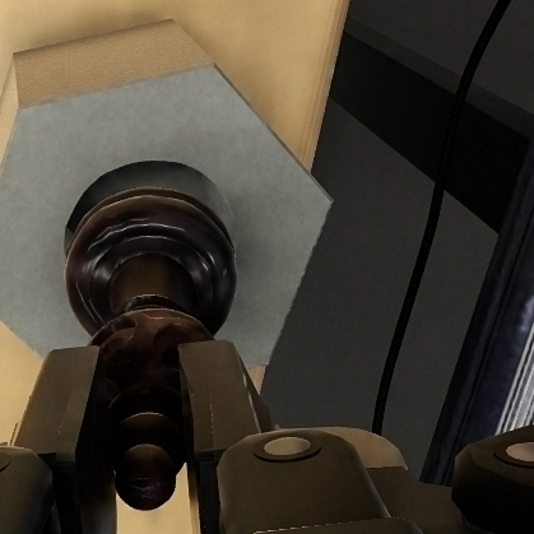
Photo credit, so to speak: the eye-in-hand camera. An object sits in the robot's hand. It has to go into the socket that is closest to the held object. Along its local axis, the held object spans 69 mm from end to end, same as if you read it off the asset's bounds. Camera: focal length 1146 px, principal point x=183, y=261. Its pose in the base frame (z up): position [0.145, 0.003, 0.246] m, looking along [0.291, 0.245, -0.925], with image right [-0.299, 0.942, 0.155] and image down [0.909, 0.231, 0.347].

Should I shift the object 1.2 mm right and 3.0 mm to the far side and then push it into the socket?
No. Swing the object's rear end 7.7° right, pivoting on its leading end. Then make that move, and slide it straight in.

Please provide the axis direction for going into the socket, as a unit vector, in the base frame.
[0.00, 0.00, -1.00]

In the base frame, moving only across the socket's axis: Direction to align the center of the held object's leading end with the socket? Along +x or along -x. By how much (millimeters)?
1.7 mm +x

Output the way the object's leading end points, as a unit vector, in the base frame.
[-0.06, 0.12, -0.99]

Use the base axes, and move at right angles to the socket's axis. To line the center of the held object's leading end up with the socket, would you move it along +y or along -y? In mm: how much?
2.8 mm +y
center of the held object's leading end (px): x=151, y=264
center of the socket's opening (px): x=151, y=244
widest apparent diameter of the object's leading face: 168 px
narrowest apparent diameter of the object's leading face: 155 px
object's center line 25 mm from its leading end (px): x=150, y=327
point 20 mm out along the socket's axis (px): x=167, y=284
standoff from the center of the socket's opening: 16.7 mm
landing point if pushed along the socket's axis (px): x=139, y=231
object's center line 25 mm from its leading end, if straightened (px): x=173, y=323
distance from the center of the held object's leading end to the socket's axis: 3.3 mm
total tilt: 7.8°
